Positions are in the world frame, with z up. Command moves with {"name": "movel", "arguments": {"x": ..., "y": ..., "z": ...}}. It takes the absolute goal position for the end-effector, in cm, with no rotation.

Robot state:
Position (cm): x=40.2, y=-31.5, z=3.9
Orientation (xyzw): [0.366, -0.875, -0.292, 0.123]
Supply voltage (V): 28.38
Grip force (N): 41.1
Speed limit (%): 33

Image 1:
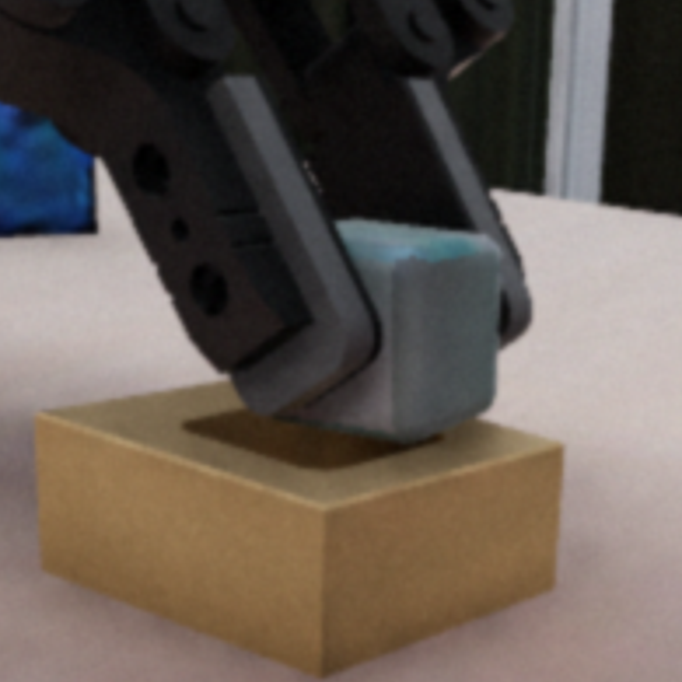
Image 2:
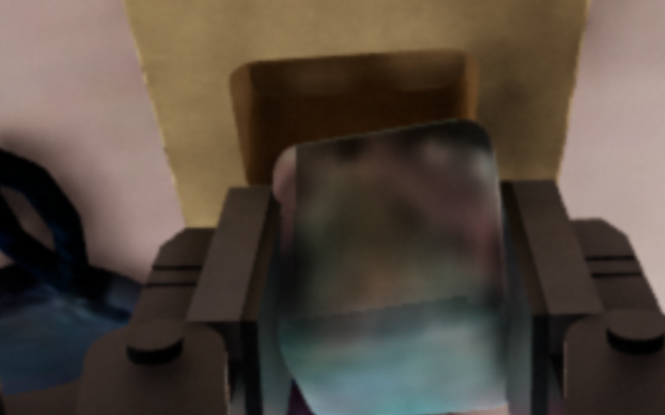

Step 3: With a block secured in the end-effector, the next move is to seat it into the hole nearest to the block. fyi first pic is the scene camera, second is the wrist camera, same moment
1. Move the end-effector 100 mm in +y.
{"name": "movel", "arguments": {"x": 40.2, "y": -21.5, "z": 3.9}}
